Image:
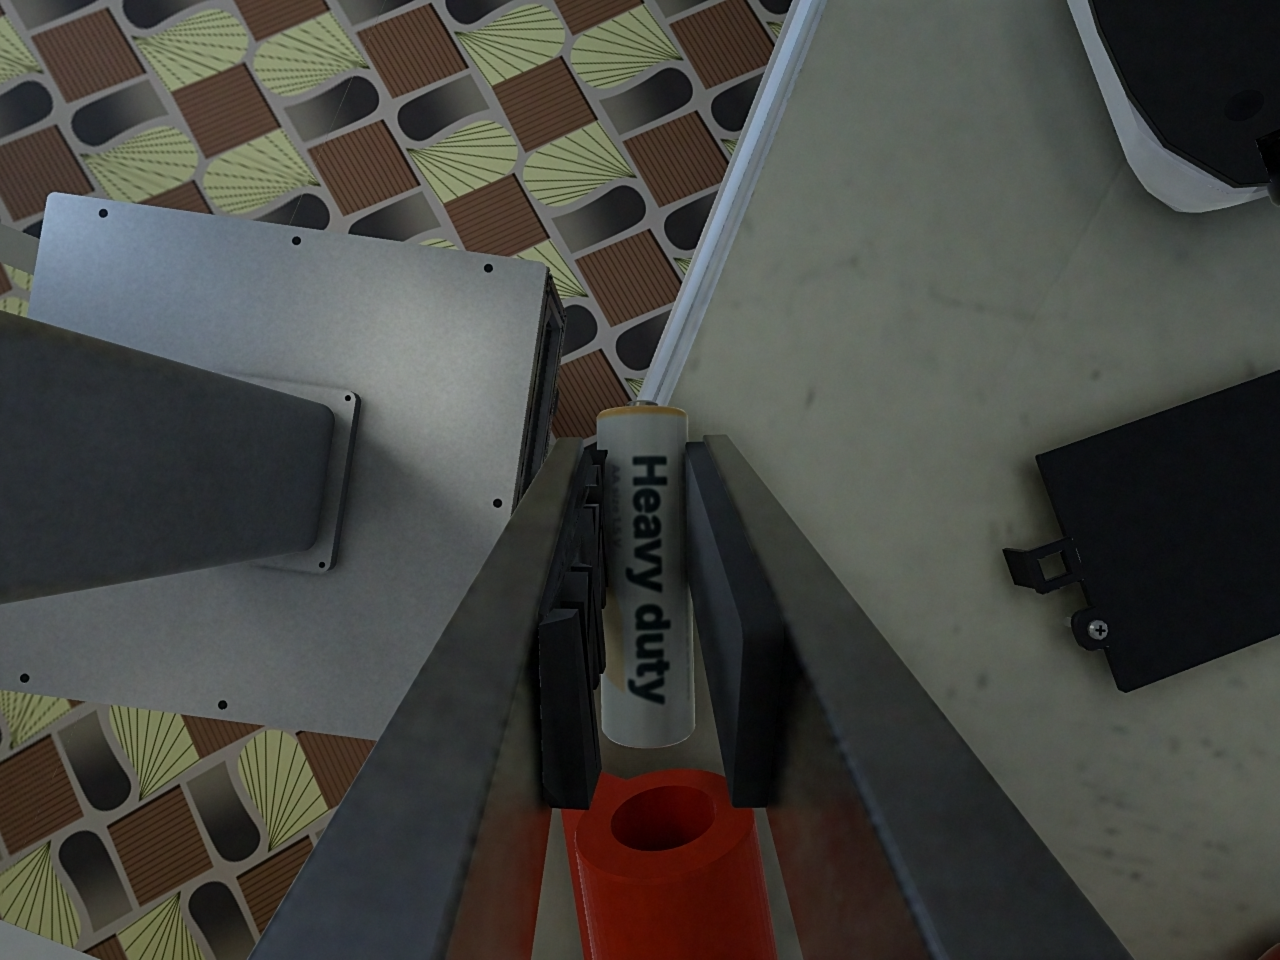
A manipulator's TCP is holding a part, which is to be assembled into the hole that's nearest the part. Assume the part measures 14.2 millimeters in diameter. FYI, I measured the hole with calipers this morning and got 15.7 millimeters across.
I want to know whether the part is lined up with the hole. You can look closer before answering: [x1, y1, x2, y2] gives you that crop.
[300, 350, 880, 930]
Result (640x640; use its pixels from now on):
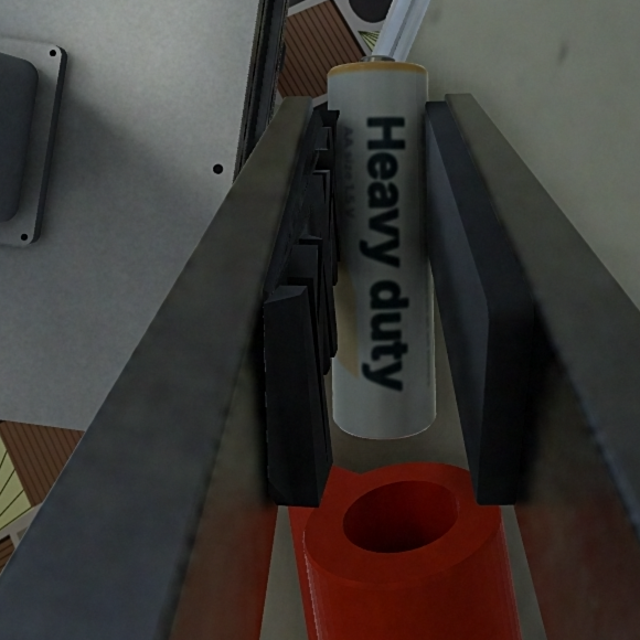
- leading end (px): (384, 420)
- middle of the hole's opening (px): (400, 513)
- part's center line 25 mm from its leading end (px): (380, 238)
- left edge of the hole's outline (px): (342, 524)
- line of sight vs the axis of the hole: 60 deg
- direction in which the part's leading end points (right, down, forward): [0.02, 1.00, -0.05]
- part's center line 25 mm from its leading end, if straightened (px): (355, 241)
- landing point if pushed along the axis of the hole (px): (397, 502)
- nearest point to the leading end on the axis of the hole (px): (387, 428)

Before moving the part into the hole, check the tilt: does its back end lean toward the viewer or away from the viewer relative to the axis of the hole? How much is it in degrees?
1 deg away

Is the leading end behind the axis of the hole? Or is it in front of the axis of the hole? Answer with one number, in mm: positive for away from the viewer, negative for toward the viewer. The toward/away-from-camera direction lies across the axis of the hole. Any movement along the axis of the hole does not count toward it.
2.7

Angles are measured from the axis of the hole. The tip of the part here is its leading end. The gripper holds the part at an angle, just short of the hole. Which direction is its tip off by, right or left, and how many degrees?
Left, 8 degrees

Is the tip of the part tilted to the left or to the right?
The tip is tilted to the left.
